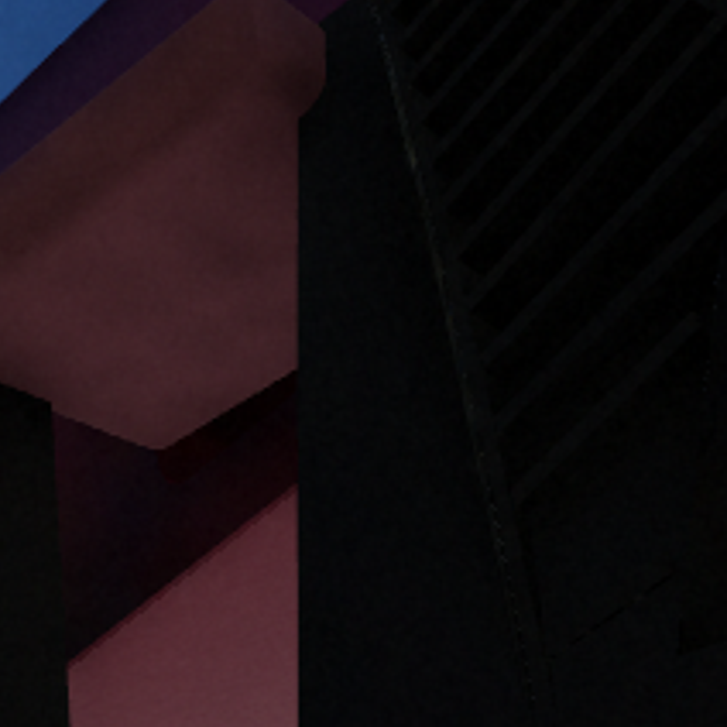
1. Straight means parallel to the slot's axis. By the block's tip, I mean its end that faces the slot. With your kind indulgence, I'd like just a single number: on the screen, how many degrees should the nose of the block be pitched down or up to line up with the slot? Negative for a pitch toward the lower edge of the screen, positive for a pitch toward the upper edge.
-3°

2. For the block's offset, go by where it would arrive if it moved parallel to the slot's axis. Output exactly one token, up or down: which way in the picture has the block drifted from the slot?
down

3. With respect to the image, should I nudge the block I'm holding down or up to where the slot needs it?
up

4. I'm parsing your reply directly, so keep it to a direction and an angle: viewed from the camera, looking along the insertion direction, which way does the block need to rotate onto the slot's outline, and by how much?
counterclockwise 12°

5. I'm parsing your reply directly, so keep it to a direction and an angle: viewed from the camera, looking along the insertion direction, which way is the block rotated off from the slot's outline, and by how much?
clockwise 12°

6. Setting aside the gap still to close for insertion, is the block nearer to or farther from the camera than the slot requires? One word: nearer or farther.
nearer

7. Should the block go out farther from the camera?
Yes
